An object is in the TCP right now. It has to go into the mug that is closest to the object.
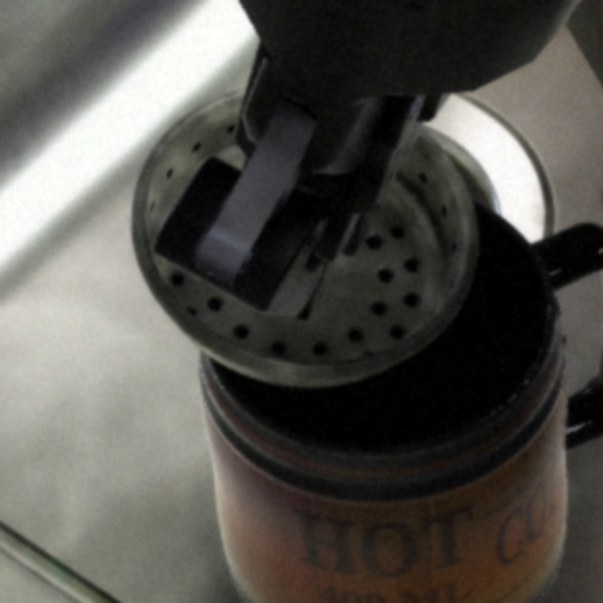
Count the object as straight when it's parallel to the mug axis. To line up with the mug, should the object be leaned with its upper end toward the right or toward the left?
Its upper end should be leaned toward the left.
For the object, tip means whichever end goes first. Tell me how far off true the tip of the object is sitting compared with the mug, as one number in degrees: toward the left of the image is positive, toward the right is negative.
10.0°
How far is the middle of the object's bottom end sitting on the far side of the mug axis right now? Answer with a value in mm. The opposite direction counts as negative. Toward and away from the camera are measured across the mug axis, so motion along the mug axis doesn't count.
+5.9
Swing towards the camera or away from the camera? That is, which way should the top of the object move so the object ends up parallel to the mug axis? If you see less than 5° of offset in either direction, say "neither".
away
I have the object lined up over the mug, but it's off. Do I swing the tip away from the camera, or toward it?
Toward the camera.
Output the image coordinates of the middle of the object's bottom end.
(295, 274)
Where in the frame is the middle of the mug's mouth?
(377, 311)
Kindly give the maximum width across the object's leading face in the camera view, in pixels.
260 px
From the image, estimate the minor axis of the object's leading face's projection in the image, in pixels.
216 px
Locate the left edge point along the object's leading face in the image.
(165, 274)
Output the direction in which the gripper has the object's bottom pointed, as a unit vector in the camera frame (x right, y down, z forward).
[-0.07, 0.51, 0.86]
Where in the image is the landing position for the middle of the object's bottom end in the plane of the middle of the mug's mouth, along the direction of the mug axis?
(298, 300)
